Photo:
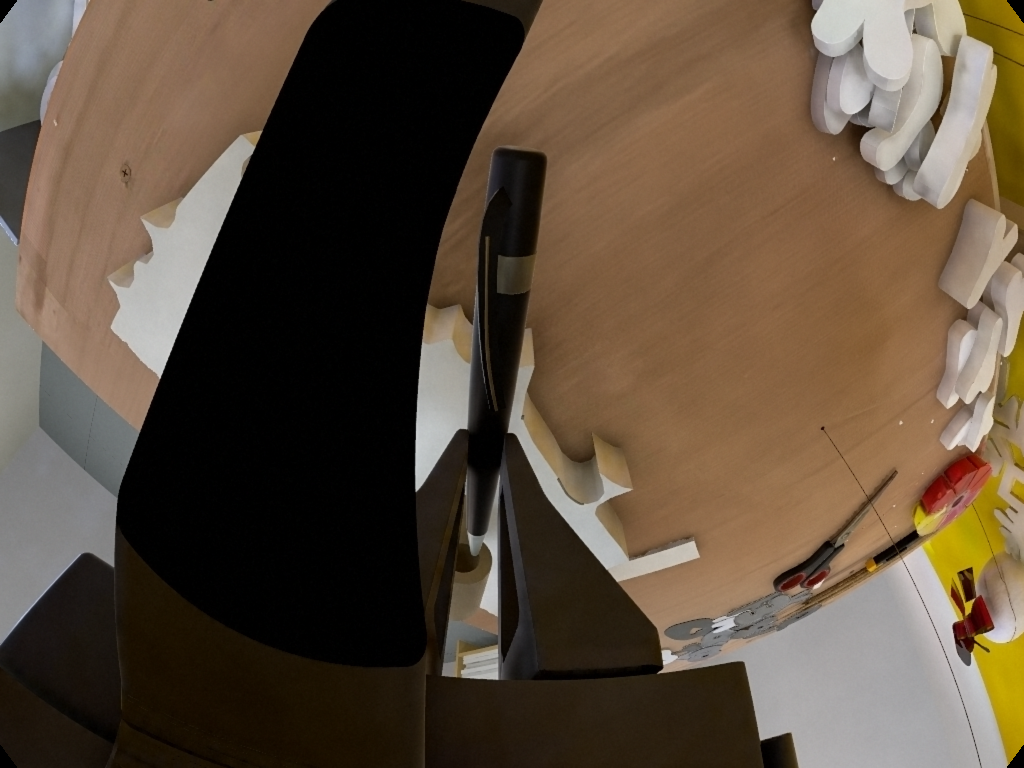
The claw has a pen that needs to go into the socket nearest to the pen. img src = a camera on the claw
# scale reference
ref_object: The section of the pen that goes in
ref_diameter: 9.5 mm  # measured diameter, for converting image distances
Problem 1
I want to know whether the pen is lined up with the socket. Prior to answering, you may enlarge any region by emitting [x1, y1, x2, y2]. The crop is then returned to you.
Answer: [420, 500, 520, 600]
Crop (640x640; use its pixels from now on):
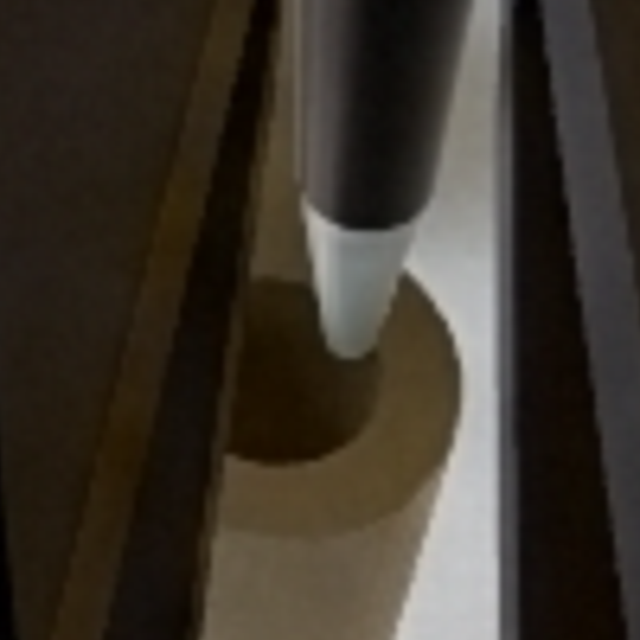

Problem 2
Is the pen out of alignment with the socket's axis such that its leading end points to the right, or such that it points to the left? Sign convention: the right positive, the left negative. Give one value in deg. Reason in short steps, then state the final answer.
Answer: Leading end at (349, 345)
30 mm back along its center line: (376, 78)
If it were straight, that would be at (409, 75)
The difference has a component of 32.5 px to the left
At about 18.11 px/mm, that's 32.5 / 18.11 = 1.8 mm
Its back end leans asin(1.8 / 30) = 3° that way, so its leading end points to the right
Answer: 3

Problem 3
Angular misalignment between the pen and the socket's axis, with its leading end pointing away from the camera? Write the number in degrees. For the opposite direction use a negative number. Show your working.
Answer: Leading end at (349, 345)
30 mm back along its center line: (376, 78)
If it were straight, that would be at (409, 75)
The difference has a component of 9.7 px nearer to the camera
At about 14.27 px/mm, that's 9.7 / 14.27 = 0.7 mm
Its back end leans asin(0.7 / 30) = 1° that way, so its leading end points further from the camera
Answer: 1

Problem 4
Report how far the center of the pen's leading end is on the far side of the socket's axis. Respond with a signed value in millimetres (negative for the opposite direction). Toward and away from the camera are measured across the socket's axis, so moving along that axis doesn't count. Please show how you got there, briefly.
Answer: Leading end at (349, 345), socket at (272, 369)
Gap along the axis ≈ 0.4 mm
Pushed straight in, it lands at (348, 348)
Its miss has a component of 35.9 px further from the camera
Scale that way ≈ 13.22 px/mm
Offset = 35.9 / 13.22 = 2.7 mm
Answer: 2.7
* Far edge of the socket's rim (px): (292, 279)
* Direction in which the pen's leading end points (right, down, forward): [-0.11, 0.79, 0.60]
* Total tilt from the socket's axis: 4°
